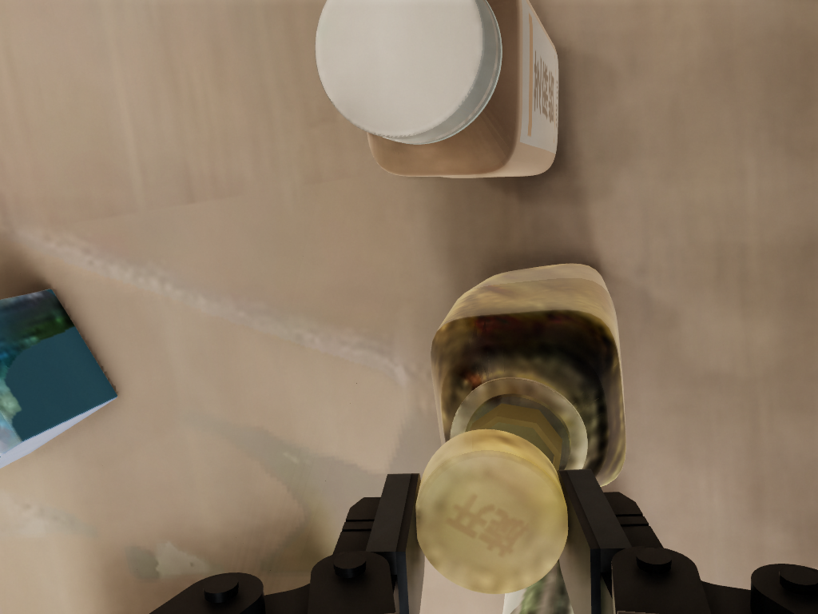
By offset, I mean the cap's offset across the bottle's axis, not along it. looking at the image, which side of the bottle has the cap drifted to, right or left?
left
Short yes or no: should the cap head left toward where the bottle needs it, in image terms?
No
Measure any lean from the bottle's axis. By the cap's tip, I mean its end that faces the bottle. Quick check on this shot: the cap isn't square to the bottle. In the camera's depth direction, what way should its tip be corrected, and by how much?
Toward the camera, 8°
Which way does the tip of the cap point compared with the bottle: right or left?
Left
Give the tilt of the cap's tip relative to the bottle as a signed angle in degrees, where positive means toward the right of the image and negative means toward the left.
-9°
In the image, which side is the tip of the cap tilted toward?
Left
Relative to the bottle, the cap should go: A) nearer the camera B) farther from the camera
B
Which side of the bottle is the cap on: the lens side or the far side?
the lens side
